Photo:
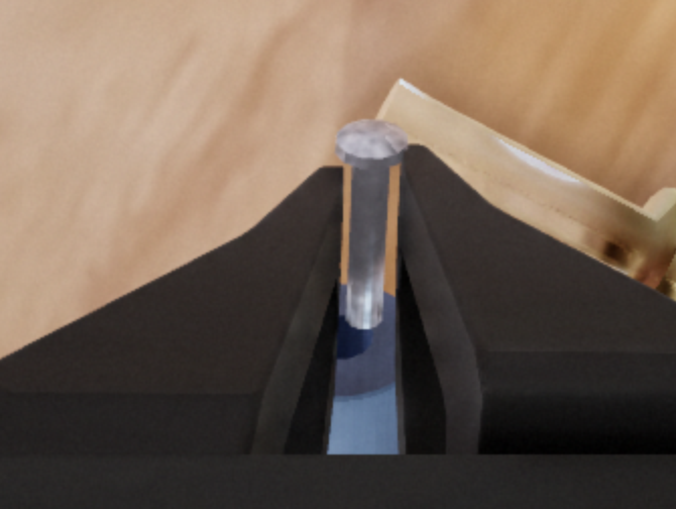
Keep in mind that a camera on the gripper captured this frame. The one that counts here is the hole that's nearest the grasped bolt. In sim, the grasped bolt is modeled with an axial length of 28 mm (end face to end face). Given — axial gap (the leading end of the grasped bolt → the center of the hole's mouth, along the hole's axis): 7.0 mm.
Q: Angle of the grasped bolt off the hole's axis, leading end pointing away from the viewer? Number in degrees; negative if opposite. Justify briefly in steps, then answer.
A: Leading end at [363, 317]
20 mm back along its center line: [370, 185]
If it were straight, that would be at [368, 181]
The difference has a component of 3.9 px toward the viewer
At about 4.6 px/mm, that's 3.9 / 4.6 = 0.8 mm
Its tail end leans asin(0.8 / 20) = 2° that way, so its leading end points away from the viewer
Answer: +2

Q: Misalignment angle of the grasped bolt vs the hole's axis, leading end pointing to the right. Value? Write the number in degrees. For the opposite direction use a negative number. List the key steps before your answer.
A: Leading end at [363, 317]
20 mm back along its center line: [370, 185]
If it were straight, that would be at [368, 181]
The difference has a component of 1.3 px to the right
At about 8.48 px/mm, that's 1.3 / 8.48 = 0.2 mm
Its tail end leans asin(0.2 / 20) = 1° that way, so its leading end points to the left
Answer: -1

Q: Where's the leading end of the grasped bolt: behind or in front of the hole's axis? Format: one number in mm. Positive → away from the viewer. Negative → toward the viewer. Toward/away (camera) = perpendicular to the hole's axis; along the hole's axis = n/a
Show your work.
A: Leading end at [363, 317], hole at [339, 336]
Gap along the axis ≈ 7.0 mm
Pushed straight in, it lands at [362, 361]
Its miss has a component of 24.5 px toward the viewer
Scale that way ≈ 5.14 px/mm
Offset = 24.5 / 5.14 = 4.8 mm
Answer: -4.8
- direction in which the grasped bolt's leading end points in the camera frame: [-0.09, 0.89, 0.45]
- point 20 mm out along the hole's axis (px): [342, 207]
